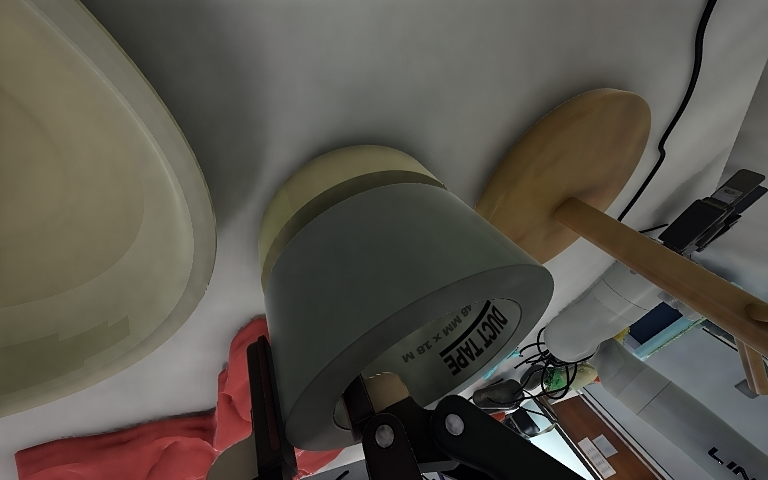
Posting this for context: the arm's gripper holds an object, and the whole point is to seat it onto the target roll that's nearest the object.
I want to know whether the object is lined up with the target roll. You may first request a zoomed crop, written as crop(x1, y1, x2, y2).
crop(110, 10, 580, 480)
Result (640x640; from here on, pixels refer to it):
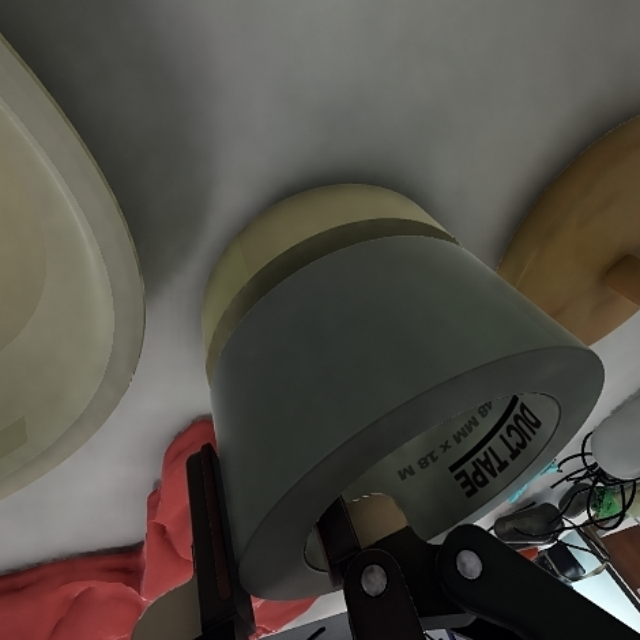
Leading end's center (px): (369, 368)
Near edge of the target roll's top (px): (297, 241)
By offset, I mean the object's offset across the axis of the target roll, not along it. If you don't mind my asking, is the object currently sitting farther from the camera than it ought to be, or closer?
closer
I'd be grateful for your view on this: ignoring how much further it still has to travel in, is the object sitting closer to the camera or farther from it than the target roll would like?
closer
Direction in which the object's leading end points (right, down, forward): [-0.41, -0.60, 0.68]
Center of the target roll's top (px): (360, 350)
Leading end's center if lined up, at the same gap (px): (378, 381)
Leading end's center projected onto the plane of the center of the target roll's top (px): (351, 336)
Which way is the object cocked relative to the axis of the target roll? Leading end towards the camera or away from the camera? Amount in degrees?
Towards, 0.3°
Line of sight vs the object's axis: 53.9°
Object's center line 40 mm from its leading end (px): (428, 470)
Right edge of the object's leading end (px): (493, 295)
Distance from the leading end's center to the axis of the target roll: 9.8 mm
